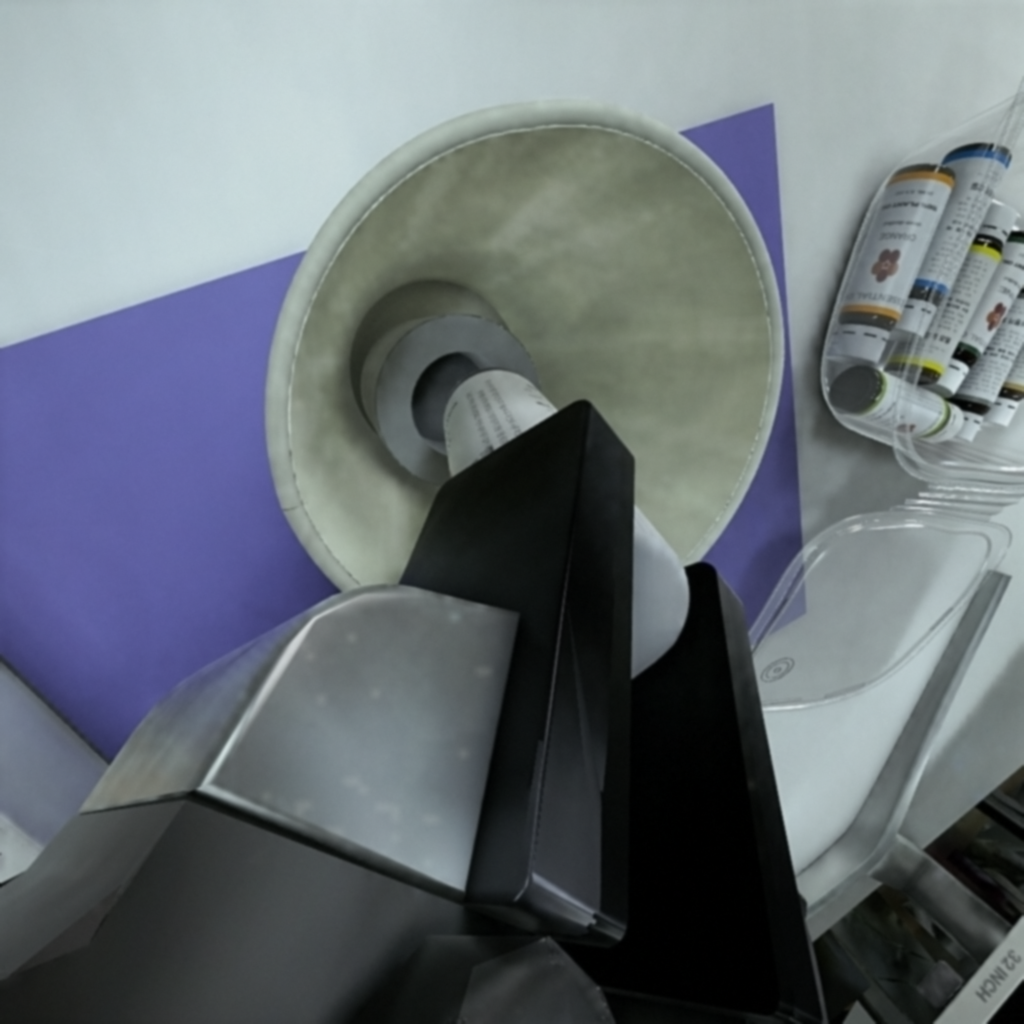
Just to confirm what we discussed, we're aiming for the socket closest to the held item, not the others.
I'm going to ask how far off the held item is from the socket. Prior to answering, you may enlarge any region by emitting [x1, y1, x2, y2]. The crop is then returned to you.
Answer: [360, 270, 570, 480]
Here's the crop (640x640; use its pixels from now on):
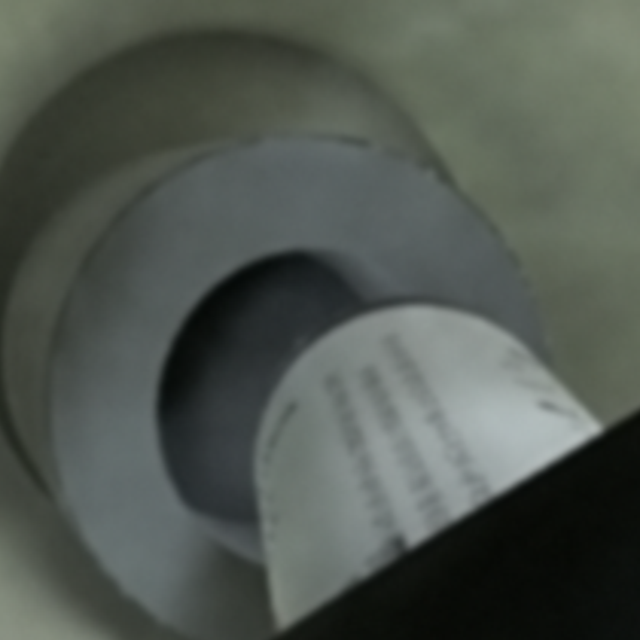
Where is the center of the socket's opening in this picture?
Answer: [315, 415]
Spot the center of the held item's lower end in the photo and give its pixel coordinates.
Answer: [404, 446]
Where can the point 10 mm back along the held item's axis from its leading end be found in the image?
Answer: [423, 481]
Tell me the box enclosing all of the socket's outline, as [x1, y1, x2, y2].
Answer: [156, 249, 463, 571]
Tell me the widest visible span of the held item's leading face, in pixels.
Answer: 299
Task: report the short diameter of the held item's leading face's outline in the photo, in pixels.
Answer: 290
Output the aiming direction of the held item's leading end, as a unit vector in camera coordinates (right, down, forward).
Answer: [-0.17, -0.43, 0.89]
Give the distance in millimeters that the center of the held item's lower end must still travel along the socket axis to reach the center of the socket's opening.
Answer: 17.1 mm
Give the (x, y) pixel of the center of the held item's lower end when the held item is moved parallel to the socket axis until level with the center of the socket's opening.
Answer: [343, 418]
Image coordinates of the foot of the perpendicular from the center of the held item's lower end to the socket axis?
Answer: [374, 444]
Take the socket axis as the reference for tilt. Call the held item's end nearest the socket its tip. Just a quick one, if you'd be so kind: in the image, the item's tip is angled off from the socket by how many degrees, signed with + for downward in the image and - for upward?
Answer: -10°
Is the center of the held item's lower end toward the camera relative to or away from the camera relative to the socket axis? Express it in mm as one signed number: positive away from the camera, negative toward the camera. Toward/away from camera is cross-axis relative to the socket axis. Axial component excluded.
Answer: 2.4
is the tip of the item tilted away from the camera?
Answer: yes
